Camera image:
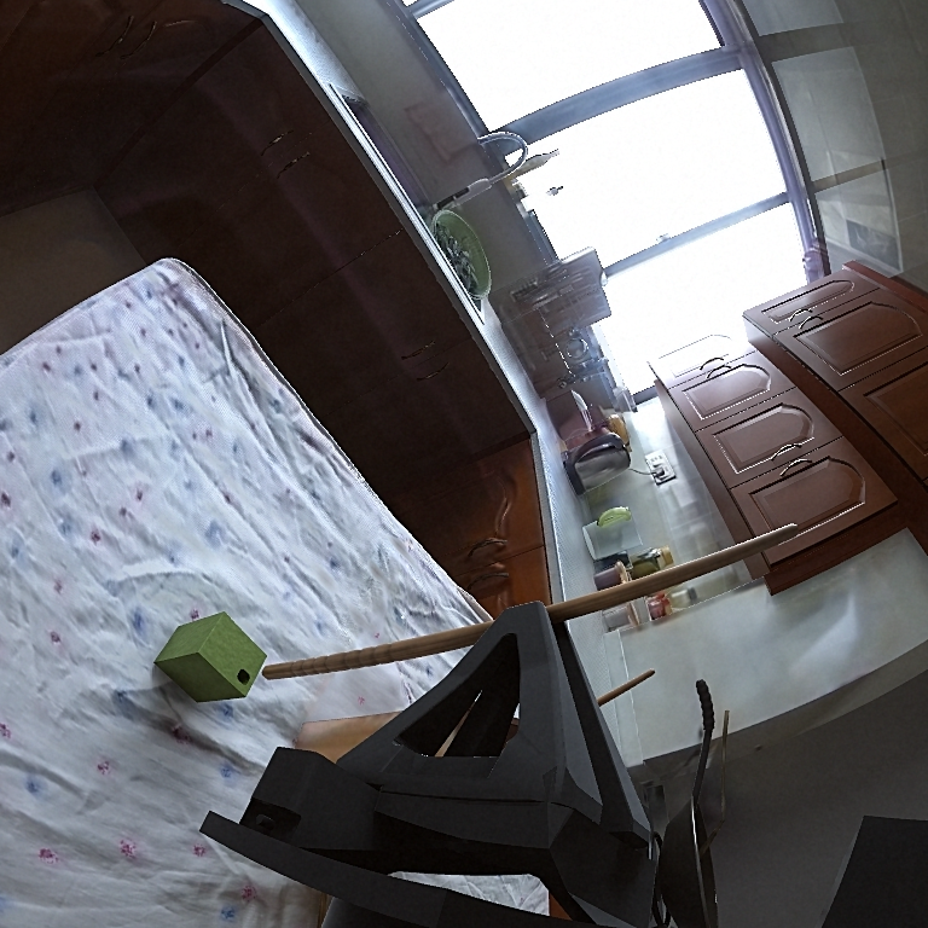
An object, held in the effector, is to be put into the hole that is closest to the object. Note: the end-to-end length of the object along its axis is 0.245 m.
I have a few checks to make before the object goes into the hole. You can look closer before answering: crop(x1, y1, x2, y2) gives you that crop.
crop(200, 630, 330, 760)
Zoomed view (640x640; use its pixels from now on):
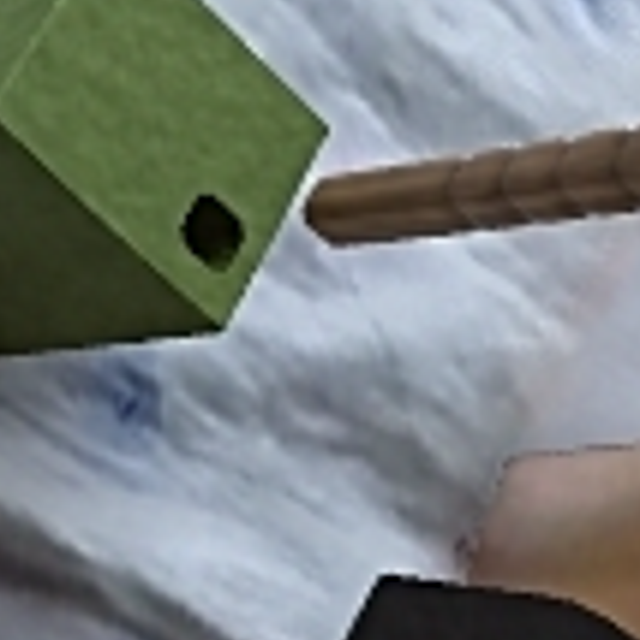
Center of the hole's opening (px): [212, 232]

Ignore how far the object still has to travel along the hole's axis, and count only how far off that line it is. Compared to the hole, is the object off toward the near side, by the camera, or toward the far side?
Toward the far side, 5.0 mm.
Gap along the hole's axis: 15.3 mm

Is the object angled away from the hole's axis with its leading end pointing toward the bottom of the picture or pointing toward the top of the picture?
Up

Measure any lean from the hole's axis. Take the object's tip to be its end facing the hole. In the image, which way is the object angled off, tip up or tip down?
Tip up

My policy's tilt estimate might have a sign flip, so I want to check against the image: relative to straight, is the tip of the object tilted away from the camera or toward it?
The tip is tilted away from the camera.

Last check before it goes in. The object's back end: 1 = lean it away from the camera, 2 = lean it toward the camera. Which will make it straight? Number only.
1
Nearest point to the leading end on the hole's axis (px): [297, 218]
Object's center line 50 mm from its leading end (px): [610, 171]
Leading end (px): [330, 212]
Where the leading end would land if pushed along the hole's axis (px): [245, 227]
